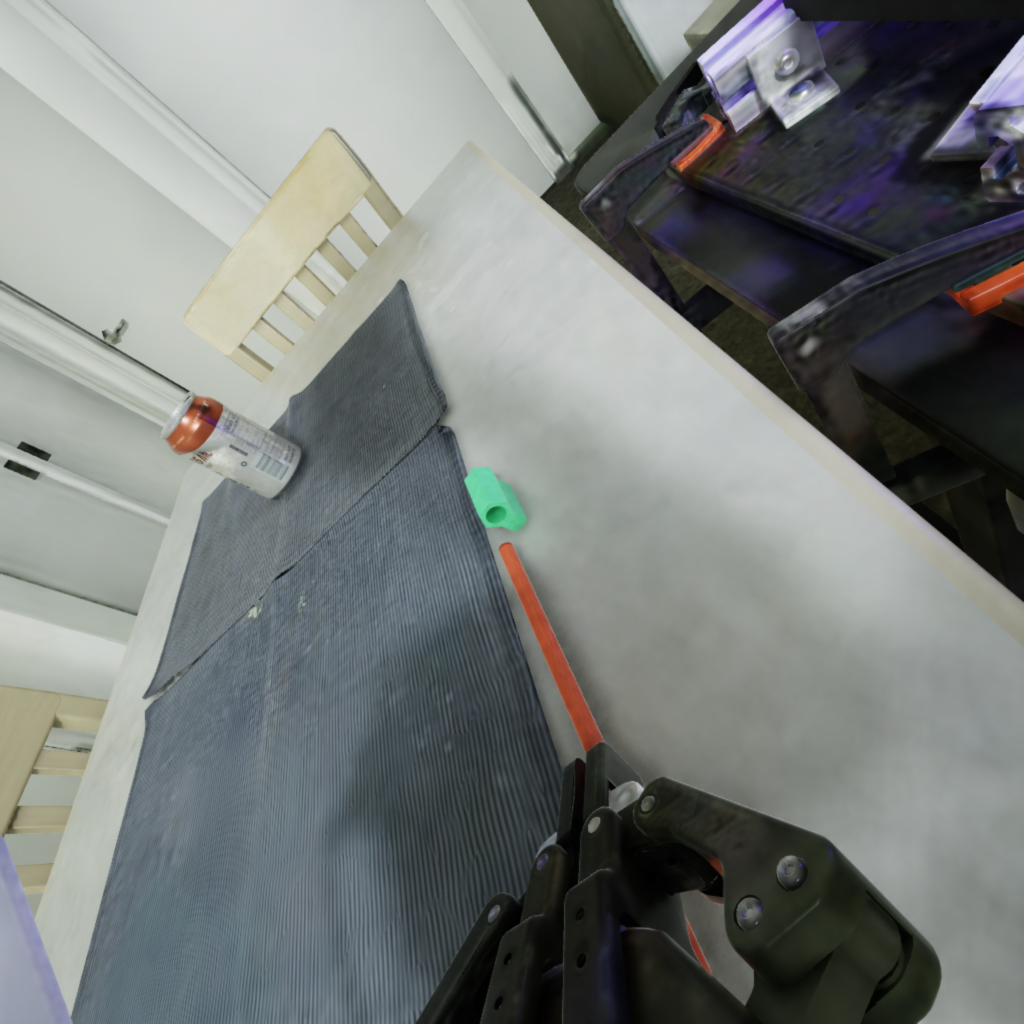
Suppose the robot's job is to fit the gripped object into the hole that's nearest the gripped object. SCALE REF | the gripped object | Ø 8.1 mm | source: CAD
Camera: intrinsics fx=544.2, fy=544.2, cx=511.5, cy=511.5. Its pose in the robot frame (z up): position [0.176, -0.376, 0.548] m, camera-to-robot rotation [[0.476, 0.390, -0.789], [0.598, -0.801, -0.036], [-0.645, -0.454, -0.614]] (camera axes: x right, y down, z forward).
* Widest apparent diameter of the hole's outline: 22 px
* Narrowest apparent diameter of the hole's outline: 16 px
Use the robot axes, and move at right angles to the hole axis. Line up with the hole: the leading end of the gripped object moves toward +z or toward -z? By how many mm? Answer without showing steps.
+z, 3.9 mm
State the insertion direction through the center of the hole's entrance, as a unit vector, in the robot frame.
[-0.96, 0.28, 0.00]
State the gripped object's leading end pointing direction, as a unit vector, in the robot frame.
[-0.96, 0.28, 0.01]
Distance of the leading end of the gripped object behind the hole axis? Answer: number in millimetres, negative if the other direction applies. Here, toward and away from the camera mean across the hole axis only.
5.4
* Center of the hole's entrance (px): (496, 514)
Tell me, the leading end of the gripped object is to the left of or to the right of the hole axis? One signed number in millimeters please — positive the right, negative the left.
-2.4
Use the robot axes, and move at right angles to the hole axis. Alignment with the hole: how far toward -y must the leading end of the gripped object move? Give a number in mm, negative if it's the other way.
-4.3
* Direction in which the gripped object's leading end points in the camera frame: [-0.30, -0.60, 0.74]
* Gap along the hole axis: 20.6 mm
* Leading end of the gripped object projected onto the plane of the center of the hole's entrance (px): (495, 523)
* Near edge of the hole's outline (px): (492, 507)
